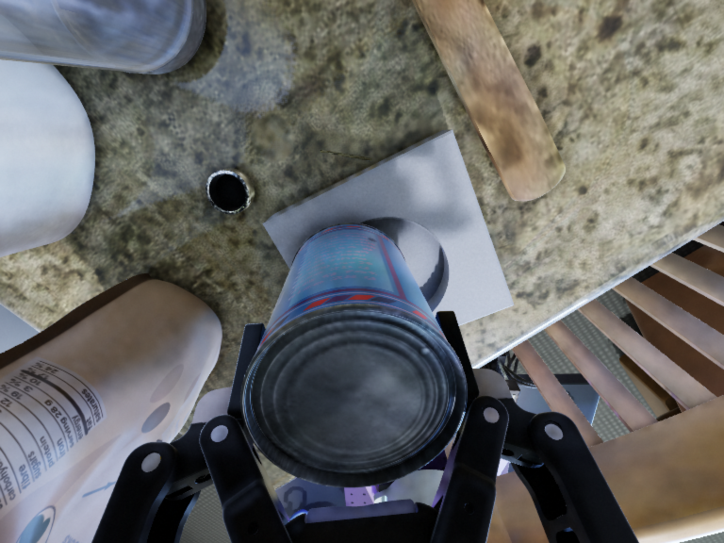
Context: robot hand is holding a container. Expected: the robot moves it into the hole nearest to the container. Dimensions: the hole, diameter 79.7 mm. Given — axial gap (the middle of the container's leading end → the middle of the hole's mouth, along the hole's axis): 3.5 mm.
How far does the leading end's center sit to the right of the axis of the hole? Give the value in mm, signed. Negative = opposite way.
-24

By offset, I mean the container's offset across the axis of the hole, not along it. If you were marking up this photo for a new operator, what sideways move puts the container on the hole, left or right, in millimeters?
Right, 24 mm

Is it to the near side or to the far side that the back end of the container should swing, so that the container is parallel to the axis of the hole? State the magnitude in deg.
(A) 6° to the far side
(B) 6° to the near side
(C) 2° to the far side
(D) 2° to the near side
C

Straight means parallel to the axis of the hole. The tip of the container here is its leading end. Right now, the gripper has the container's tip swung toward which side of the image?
Left

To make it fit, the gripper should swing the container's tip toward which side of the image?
Right

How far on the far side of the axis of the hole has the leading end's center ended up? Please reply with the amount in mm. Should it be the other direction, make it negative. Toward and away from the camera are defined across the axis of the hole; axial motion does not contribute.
1

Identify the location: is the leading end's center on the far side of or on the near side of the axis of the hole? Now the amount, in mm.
Far side, 1 mm

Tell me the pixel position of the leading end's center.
[349, 279]

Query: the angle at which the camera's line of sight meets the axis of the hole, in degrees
24°

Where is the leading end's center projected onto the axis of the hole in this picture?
[387, 279]

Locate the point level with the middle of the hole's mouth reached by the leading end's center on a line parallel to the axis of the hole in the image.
[349, 277]
